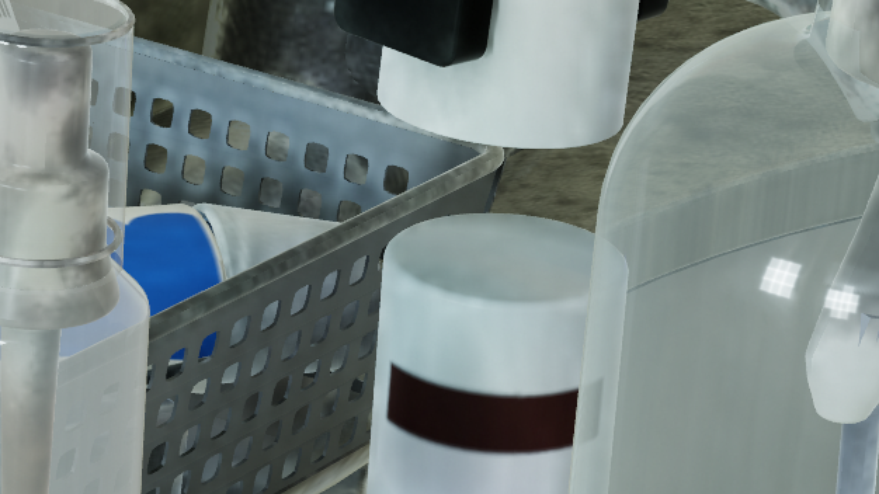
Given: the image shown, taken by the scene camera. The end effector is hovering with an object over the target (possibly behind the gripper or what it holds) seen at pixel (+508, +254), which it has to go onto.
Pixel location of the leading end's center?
(500, 108)
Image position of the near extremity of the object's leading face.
(497, 146)
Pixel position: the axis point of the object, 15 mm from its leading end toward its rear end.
(513, 4)
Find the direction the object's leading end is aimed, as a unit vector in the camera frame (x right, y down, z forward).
[-0.11, 0.93, 0.34]
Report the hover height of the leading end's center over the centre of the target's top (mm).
21 mm
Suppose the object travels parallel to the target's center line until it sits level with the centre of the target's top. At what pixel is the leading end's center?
(488, 252)
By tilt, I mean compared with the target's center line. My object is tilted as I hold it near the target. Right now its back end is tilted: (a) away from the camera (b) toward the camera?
a
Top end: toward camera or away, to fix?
toward
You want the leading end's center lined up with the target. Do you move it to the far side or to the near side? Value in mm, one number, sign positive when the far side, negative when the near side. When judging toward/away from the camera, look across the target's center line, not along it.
0
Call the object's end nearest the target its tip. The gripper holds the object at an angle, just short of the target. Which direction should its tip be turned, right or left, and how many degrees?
Right, 2 degrees
